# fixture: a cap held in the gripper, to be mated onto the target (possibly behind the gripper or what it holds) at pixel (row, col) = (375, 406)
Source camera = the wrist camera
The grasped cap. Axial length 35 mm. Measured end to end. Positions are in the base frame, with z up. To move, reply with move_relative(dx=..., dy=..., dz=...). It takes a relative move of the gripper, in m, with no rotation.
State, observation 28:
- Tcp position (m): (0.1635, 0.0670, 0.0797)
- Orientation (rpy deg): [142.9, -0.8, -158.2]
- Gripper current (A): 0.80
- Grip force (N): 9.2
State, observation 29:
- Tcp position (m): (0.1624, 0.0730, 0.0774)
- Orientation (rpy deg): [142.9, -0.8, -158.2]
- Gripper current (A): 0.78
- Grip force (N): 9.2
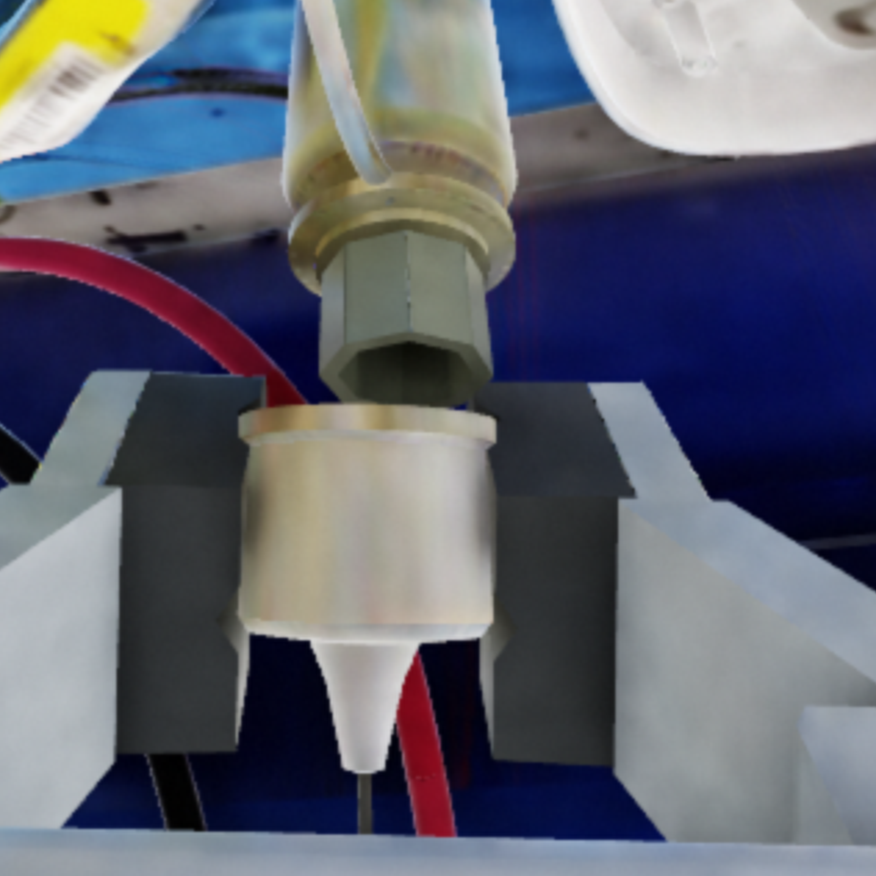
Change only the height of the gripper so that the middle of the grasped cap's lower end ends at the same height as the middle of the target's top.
move_relative(dx=0.0000, dy=0.0000, dz=-0.0030)
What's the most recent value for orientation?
[142.9, -0.8, -158.2]
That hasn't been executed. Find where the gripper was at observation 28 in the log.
(0.1635, 0.0670, 0.0797)
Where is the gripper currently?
(0.1624, 0.0730, 0.0774)
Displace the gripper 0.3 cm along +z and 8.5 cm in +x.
move_relative(dx=0.0850, dy=0.0000, dz=0.0030)
